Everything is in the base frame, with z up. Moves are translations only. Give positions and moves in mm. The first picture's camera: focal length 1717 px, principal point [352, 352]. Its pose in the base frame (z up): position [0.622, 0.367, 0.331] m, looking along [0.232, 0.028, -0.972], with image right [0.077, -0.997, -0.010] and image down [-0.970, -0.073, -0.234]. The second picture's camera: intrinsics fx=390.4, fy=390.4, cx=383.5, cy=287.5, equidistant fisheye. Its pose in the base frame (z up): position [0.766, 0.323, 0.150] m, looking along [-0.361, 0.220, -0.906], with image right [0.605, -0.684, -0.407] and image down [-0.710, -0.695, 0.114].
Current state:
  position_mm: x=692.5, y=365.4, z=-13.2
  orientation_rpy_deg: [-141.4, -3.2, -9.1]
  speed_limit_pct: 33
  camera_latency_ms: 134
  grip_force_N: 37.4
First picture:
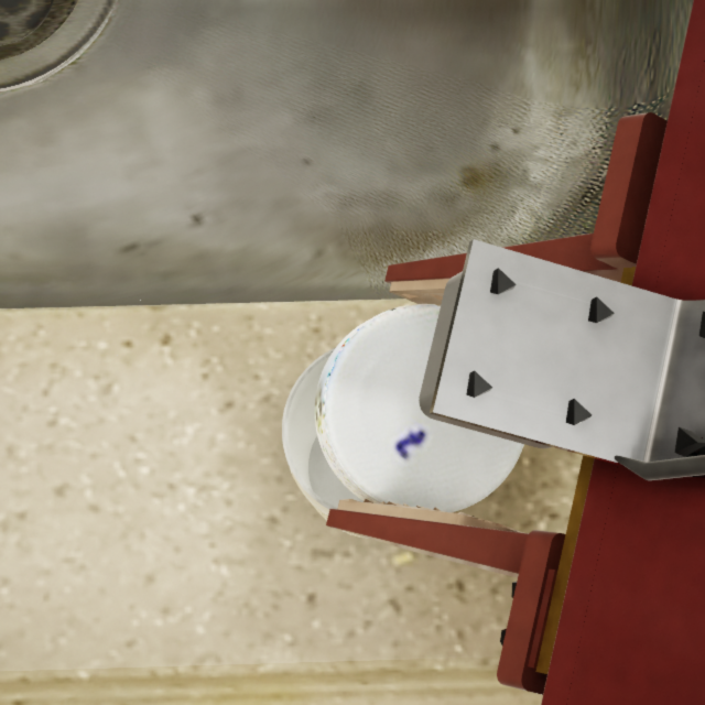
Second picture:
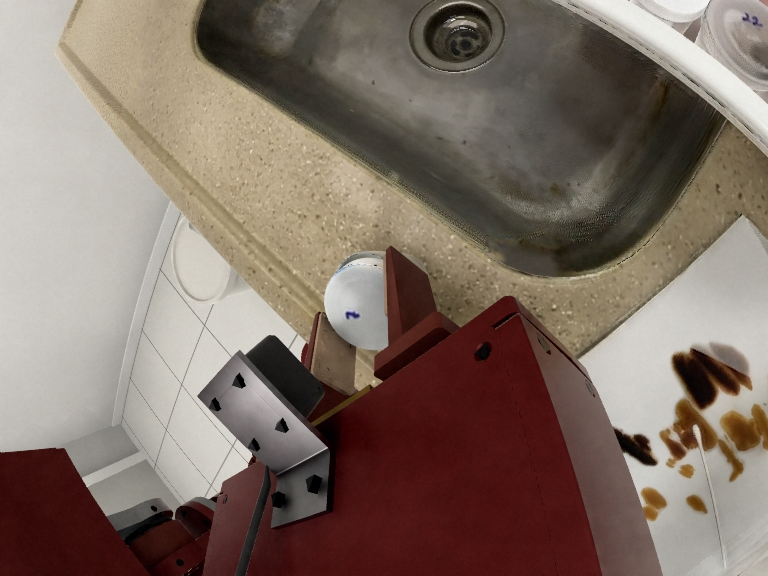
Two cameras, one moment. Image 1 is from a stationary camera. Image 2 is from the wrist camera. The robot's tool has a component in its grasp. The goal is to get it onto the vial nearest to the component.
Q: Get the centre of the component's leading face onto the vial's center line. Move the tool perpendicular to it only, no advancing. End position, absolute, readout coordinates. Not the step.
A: x=689.9, y=373.8, z=-13.2

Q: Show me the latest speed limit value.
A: 33%

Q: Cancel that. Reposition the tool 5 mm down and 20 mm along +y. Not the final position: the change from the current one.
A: x=0.0, y=20.0, z=-5.0
